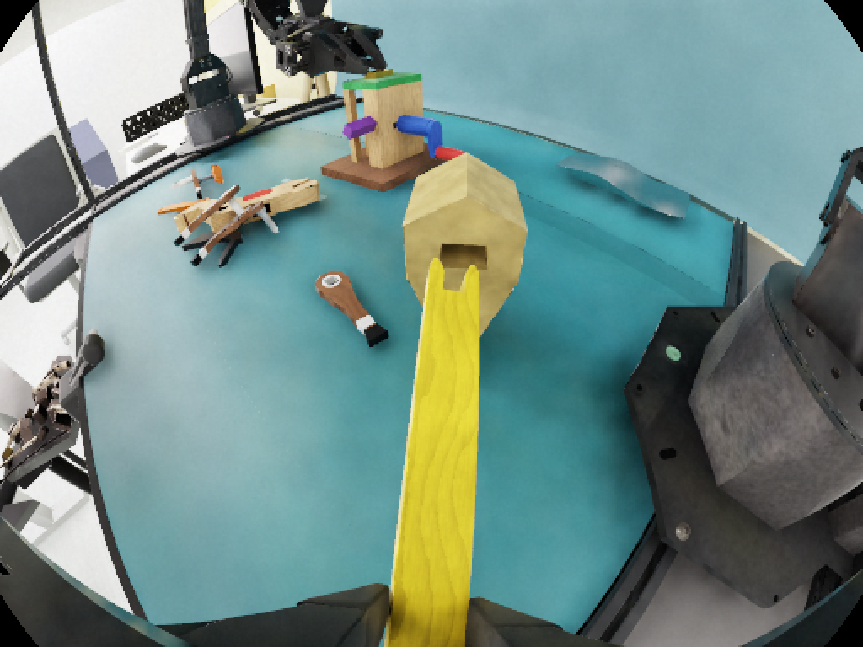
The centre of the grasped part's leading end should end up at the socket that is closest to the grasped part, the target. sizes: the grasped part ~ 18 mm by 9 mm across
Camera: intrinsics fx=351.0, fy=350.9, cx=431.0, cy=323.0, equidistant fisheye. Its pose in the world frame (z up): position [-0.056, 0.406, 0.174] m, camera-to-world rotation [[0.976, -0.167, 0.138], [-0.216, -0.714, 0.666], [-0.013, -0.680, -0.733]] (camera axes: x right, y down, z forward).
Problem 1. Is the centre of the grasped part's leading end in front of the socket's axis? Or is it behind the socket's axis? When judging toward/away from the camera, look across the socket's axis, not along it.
In front
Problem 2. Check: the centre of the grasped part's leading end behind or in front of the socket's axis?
In front
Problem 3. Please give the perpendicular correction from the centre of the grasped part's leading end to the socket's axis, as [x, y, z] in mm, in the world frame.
[4.0, -1.2, -7.5]
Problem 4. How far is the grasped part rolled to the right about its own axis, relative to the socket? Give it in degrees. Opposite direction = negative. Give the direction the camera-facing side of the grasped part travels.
+10
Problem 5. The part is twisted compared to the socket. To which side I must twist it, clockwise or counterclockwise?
Counterclockwise
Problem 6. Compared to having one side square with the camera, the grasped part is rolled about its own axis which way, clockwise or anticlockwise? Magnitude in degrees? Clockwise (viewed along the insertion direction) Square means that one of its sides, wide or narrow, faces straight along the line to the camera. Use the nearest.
Clockwise, 9 degrees
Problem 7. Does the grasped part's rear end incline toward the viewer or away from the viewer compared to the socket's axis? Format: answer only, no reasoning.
Away
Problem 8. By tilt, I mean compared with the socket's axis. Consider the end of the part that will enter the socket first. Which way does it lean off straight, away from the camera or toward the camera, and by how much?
Toward the camera, 6°
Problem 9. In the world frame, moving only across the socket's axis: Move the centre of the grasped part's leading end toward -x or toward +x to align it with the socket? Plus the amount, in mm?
+x, 4 mm
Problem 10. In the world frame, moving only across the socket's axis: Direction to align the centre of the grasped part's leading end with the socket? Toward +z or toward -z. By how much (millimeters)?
-z, 8 mm
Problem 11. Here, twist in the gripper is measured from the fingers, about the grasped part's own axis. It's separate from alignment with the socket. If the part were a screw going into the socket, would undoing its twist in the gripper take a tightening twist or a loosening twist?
It would take a loosening twist of 8 degrees.
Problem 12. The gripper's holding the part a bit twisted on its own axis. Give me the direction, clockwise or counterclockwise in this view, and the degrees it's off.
Clockwise, 8°
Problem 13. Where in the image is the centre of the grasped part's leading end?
(452, 267)
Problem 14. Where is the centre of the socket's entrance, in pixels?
(463, 256)
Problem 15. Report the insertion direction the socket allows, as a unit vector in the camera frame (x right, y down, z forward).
[0.08, -0.73, 0.68]
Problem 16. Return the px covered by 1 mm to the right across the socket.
2.3
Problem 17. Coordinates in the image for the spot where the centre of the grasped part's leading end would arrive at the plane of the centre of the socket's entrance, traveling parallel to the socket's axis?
(454, 241)
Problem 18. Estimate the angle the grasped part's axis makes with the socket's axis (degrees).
6 degrees
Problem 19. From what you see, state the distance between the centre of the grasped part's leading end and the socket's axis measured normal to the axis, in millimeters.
9 mm
